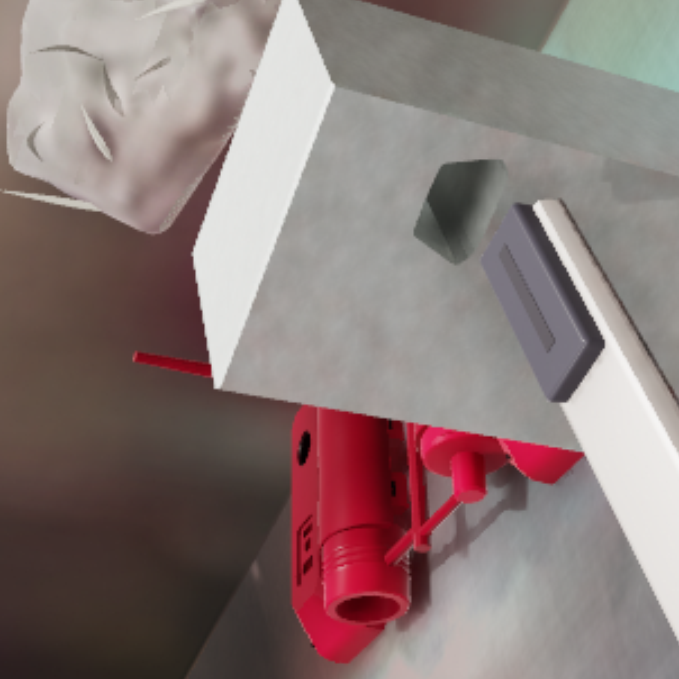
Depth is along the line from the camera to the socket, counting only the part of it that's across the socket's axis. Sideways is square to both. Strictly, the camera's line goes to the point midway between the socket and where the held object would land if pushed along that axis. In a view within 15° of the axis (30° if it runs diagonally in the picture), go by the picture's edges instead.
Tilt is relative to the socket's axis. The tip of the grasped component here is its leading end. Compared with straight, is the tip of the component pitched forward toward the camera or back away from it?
The tip is pitched forward toward the camera.

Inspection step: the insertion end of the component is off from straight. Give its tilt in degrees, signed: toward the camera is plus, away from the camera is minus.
14°

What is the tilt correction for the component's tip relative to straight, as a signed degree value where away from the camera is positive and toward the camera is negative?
+14°

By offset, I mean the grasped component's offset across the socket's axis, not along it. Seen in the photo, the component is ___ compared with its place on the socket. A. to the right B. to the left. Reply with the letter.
A
